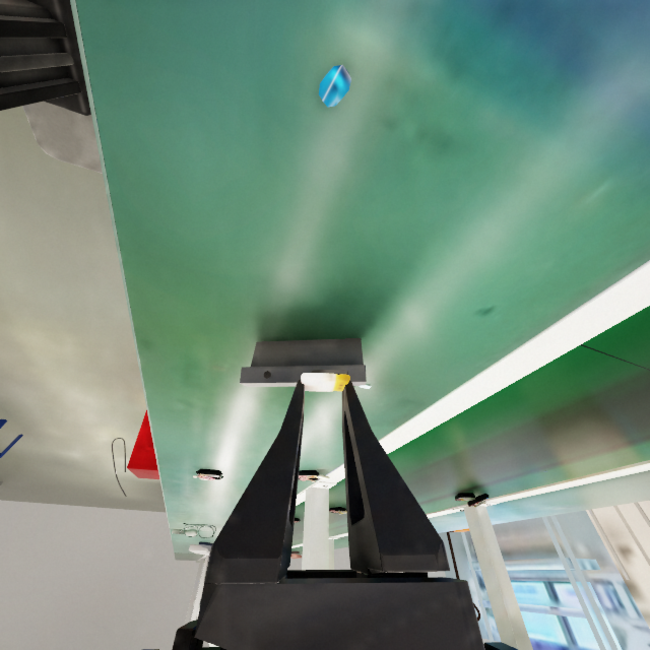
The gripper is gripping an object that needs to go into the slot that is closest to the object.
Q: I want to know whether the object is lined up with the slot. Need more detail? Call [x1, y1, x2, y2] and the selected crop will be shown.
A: [270, 320, 380, 430]
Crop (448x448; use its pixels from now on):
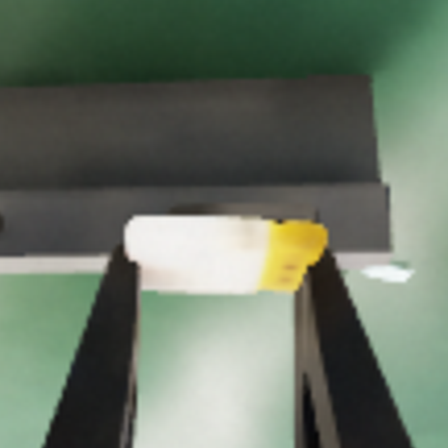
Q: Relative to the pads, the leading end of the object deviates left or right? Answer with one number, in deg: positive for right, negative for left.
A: 0
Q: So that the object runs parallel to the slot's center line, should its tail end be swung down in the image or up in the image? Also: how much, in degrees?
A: down, 9°
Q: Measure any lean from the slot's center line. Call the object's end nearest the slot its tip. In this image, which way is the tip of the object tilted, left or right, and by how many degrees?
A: Left, 8 degrees
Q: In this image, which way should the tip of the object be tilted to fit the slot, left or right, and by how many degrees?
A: Right, 8 degrees
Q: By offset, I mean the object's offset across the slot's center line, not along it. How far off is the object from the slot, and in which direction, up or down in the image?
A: 14.4 mm down
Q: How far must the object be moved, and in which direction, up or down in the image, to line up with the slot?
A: 14.4 mm up
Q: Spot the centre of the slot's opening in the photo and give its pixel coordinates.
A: x=242, y=219
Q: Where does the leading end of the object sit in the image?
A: x=218, y=282
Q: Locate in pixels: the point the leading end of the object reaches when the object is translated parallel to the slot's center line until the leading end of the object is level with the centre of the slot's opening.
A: x=234, y=308
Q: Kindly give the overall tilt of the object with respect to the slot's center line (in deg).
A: 12°
